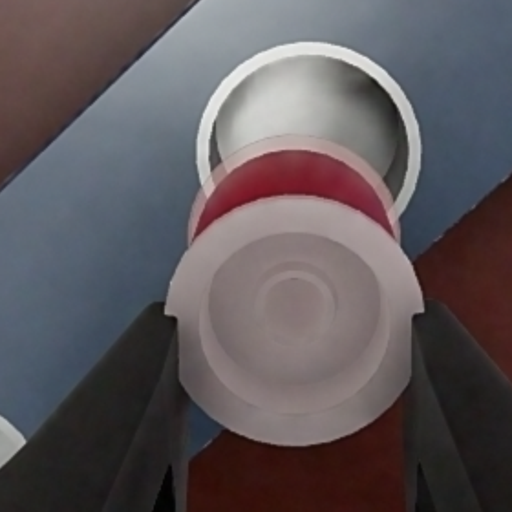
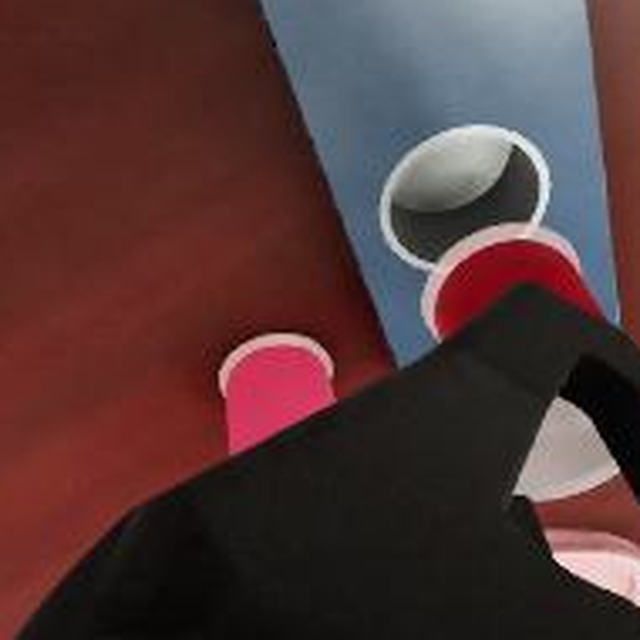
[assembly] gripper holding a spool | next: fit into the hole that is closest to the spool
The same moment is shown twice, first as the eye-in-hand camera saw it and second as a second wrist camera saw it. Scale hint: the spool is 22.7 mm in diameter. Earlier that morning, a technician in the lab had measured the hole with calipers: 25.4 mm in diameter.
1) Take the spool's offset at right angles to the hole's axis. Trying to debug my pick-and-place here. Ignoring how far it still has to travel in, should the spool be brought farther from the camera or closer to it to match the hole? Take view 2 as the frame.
Farther
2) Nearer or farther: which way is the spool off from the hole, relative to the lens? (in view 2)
Nearer
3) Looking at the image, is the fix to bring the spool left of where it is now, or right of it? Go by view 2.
The fix is to bring it right.
